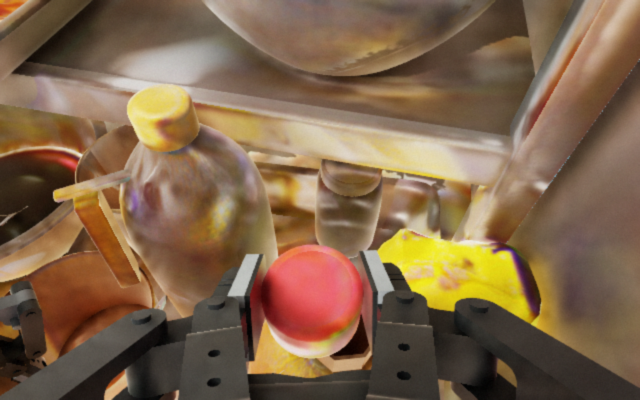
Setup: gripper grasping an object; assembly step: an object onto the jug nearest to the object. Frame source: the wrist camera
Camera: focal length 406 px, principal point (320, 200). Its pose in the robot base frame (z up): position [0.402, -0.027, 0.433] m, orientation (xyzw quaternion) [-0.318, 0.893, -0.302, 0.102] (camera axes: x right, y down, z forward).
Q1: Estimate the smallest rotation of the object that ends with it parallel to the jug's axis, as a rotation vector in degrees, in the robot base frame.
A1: [1, 0, 0]
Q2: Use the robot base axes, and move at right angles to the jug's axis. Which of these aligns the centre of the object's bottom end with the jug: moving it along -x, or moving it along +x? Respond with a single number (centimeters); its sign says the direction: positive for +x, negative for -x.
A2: -1.09
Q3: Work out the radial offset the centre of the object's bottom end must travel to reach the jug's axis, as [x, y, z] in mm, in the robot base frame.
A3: [-10.9, -6.3, 0.0]
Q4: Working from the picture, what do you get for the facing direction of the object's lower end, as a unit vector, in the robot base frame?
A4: [0.00, -0.01, -1.00]
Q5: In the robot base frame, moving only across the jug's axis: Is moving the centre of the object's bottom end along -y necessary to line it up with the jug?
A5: Yes
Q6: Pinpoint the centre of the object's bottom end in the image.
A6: (313, 311)
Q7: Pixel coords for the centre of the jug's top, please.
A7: (344, 322)
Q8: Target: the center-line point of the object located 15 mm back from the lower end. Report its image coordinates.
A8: (312, 295)
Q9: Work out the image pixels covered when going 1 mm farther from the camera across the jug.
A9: 2.5
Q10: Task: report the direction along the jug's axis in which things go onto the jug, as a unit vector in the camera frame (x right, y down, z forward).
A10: [-0.01, 0.60, 0.80]
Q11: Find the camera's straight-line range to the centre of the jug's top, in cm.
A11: 16.7 cm
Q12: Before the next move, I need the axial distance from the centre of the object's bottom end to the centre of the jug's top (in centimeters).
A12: 0.62
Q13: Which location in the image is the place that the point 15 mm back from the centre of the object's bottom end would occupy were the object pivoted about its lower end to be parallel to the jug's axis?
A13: (313, 294)
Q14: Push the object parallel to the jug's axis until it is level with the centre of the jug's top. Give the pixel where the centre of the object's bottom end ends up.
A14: (313, 317)
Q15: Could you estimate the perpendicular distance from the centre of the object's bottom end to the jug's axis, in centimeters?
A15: 1.26
